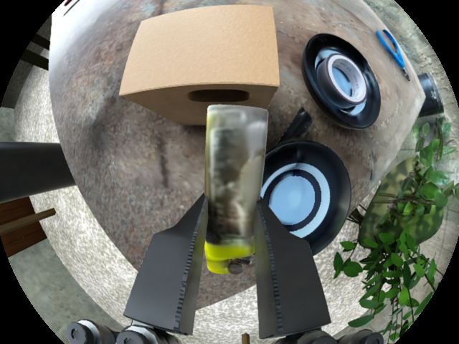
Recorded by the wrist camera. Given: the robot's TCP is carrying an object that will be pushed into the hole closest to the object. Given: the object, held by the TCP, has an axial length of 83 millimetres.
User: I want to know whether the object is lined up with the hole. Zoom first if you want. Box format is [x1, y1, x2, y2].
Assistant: [130, 40, 410, 320]
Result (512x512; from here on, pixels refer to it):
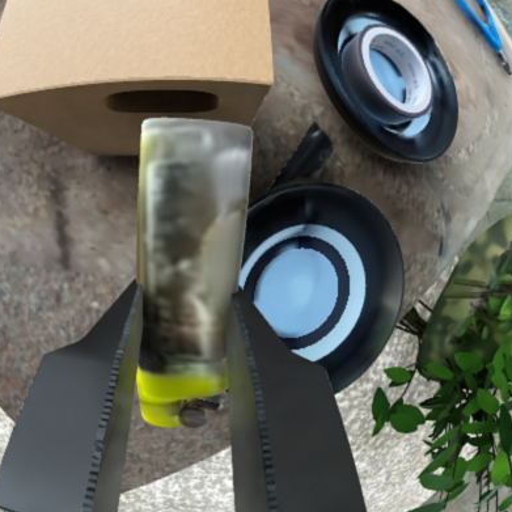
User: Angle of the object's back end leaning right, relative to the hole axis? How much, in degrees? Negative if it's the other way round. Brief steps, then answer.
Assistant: Leading end at [196, 121]
50 mm back along its center line: [185, 328]
If it were straight, that would be at [185, 342]
The difference has a component of 0.9 px right
At about 4.11 px/mm, that's 0.9 / 4.11 = 0.2 mm
Its back end leans asin(0.2 / 50) = 0° that way
=> 0
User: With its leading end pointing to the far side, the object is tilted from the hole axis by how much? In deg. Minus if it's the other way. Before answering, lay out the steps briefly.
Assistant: If it were straight, the object would be seen about 72° from end-on
It's seen about 80° from end-on
Its back end leans 80 - 72 = 8° to the far side, so its leading end points to the near side
=> -8
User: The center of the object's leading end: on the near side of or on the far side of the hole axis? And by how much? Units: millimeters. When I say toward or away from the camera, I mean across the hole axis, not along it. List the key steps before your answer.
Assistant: Leading end at [196, 121], hole at [160, 102]
Gap along the axis ≈ 5.2 mm
Pushed straight in, it lands at [197, 100]
Its miss has a component of 4.0 px to the near side
Scale that way ≈ 1.57 px/mm
Offset = 4.0 / 1.57 = 2.5 mm
=> near side, 2.5 mm
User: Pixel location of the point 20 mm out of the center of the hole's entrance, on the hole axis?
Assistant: [155, 186]
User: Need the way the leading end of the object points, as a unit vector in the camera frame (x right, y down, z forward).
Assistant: [0.05, -0.97, -0.23]
